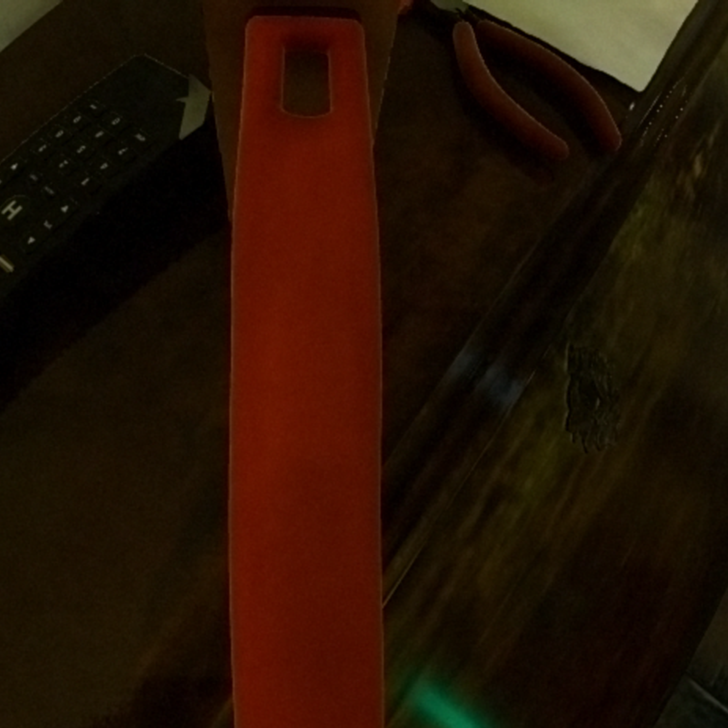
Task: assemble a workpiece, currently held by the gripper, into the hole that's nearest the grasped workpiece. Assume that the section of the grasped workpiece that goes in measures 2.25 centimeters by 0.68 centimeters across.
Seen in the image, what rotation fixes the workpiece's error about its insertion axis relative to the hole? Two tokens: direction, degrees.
anticlockwise 2.0
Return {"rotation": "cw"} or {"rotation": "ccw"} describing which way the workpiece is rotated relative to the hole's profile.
{"rotation": "cw"}
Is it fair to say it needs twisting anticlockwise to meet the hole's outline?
Yes
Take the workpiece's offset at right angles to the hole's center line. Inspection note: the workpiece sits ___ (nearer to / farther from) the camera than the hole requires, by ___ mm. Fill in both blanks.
Nearer to, 4.4 mm
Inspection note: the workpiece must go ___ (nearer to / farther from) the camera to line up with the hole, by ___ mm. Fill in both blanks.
Farther from, 4.4 mm
